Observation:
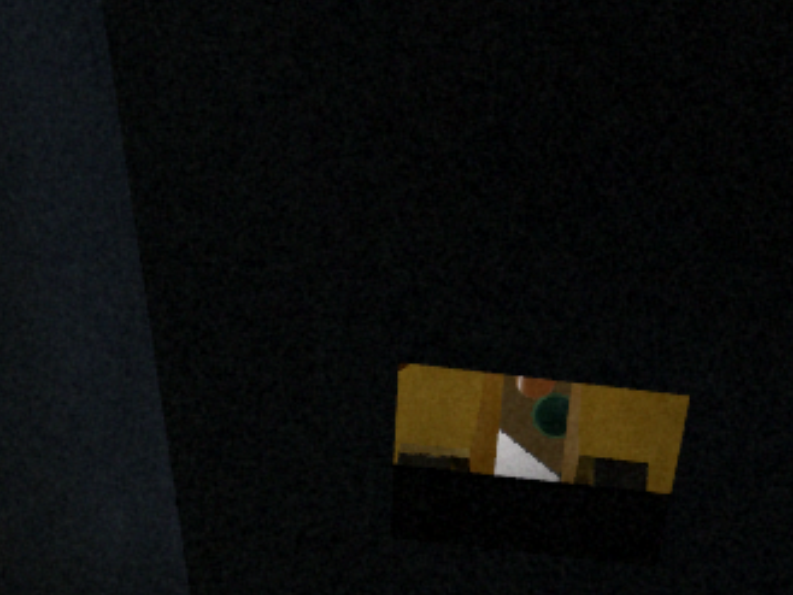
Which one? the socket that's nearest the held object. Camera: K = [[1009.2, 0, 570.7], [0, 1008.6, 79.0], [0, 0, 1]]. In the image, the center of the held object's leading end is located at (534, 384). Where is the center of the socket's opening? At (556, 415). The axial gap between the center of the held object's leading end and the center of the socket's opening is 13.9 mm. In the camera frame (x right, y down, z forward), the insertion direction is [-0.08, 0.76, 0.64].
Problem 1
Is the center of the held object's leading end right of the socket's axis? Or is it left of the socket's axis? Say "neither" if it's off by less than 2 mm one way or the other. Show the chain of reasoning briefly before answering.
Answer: Leading end at (534, 384), socket at (556, 415)
Gap along the axis ≈ 13.9 mm
Pushed straight in, it lands at (530, 426)
Its miss has a component of 24.9 px left
Scale that way ≈ 5.28 px/mm
Offset = 24.9 / 5.28 = 4.7 mm
Answer: Left
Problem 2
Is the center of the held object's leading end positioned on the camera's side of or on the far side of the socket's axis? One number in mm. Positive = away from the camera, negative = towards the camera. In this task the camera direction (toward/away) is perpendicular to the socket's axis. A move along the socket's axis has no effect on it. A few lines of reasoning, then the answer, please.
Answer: Leading end at (534, 384), socket at (556, 415)
Gap along the axis ≈ 13.9 mm
Pushed straight in, it lands at (530, 426)
Its miss has a component of 13.7 px towards the camera
Scale that way ≈ 4.77 px/mm
Offset = 13.7 / 4.77 = 2.9 mm
Answer: -2.9
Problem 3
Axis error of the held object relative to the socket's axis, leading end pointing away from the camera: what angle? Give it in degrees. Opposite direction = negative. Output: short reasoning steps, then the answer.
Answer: If it were straight, the held object would be seen about 33° from end-on
It's seen about 26° from end-on
Its back end leans 33 - 26 = 7° towards the camera, so its leading end points away from the camera
Answer: 7
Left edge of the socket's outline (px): (534, 412)
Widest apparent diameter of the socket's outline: 44 px
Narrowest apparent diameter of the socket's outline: 39 px
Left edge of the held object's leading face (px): (516, 382)
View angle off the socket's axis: 31°
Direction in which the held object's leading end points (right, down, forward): [-0.08, 0.68, 0.73]
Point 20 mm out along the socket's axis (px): (565, 354)
